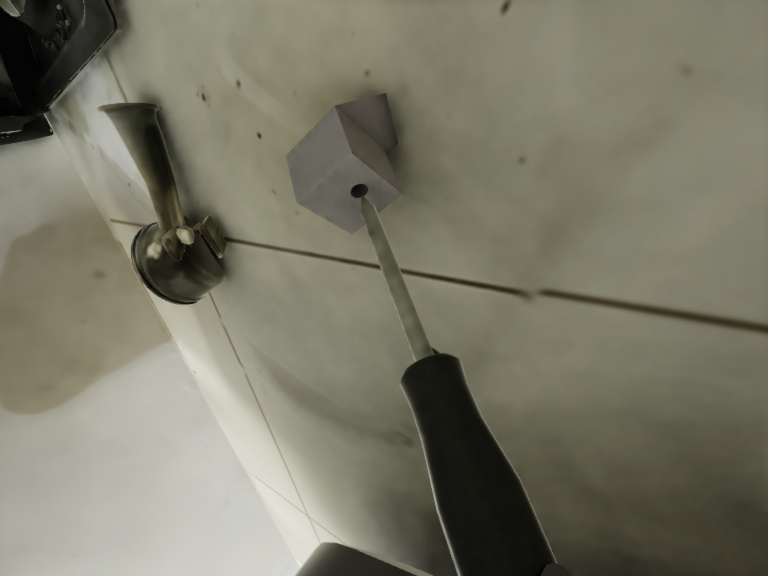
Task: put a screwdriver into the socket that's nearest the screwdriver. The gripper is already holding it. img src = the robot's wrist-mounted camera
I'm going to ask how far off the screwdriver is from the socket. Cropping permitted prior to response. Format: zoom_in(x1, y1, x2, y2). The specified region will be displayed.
zoom_in(300, 160, 430, 290)
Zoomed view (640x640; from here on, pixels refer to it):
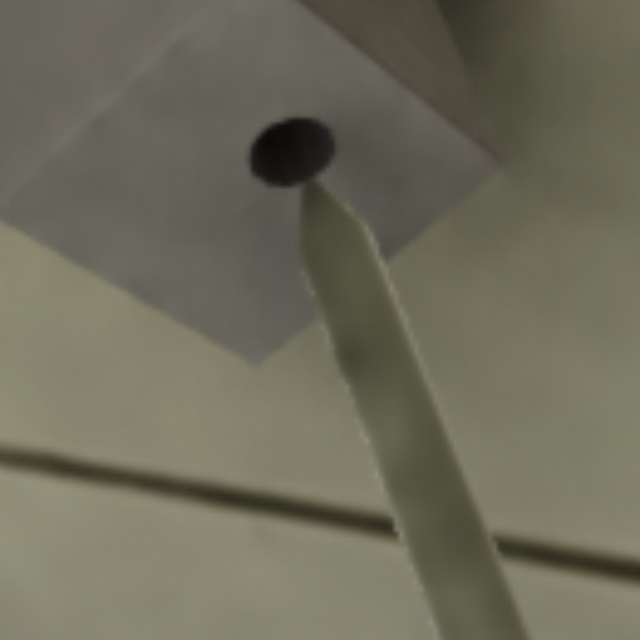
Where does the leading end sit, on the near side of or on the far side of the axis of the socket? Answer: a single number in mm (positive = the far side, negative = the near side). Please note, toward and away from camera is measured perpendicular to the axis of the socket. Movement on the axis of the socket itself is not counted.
-3.3
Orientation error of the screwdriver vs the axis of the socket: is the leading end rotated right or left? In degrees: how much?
Left, 0.9°
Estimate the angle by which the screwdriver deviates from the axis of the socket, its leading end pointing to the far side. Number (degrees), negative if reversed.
-0.5
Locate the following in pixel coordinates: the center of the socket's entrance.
(292, 152)
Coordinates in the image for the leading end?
(310, 184)
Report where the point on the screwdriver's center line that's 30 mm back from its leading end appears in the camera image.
(444, 532)
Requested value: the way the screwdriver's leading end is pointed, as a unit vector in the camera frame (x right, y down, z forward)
[-0.29, -0.81, 0.52]
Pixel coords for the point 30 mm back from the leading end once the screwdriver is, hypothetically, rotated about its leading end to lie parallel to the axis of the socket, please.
(435, 533)
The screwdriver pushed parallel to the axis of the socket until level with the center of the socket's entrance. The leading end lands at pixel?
(287, 117)
